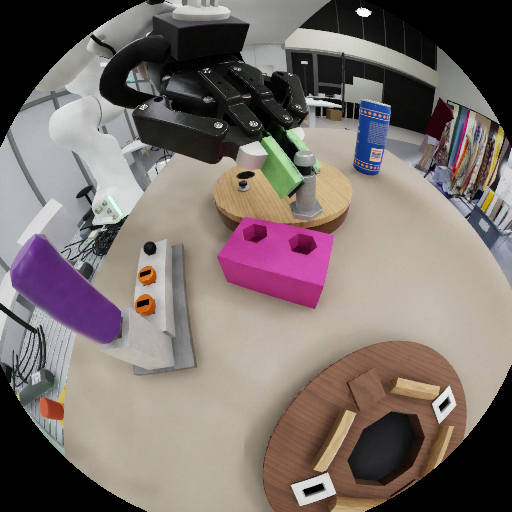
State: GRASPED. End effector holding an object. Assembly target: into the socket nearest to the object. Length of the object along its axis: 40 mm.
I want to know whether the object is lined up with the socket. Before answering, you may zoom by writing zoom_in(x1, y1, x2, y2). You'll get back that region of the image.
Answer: zoom_in(240, 140, 400, 300)
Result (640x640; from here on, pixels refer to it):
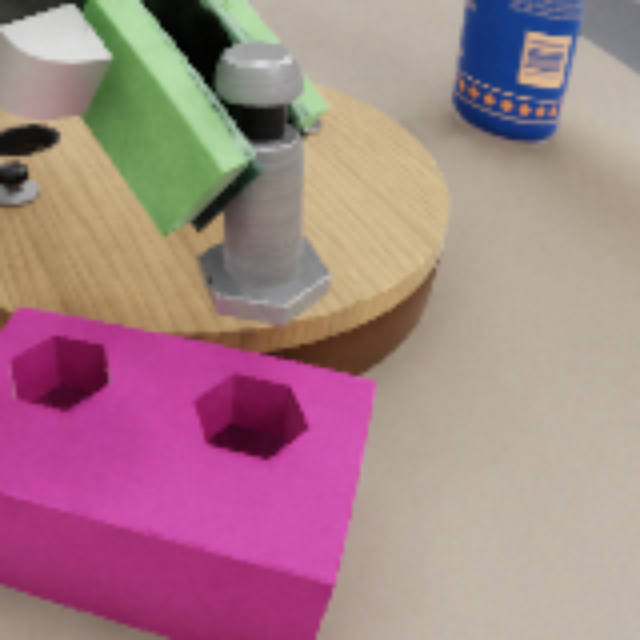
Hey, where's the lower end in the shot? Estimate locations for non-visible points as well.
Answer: (263, 287)
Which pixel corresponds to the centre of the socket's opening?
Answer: (250, 414)
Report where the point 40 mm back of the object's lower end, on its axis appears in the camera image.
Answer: (258, 53)
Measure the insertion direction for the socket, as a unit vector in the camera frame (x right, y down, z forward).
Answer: [0.10, 0.64, 0.76]
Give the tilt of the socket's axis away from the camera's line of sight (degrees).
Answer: 44°
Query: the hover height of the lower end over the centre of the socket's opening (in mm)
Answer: 29.7 mm
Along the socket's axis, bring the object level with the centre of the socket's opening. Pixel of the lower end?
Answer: (251, 415)
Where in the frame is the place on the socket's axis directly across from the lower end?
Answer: (262, 287)
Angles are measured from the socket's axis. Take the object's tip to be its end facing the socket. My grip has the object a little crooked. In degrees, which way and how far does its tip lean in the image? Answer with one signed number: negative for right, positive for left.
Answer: -3°
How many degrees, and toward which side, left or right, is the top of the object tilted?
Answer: 3 degrees, left
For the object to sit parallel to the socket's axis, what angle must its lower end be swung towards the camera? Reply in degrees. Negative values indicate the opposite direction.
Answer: 2
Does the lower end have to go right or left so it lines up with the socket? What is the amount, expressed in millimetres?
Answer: left, 0.1 mm
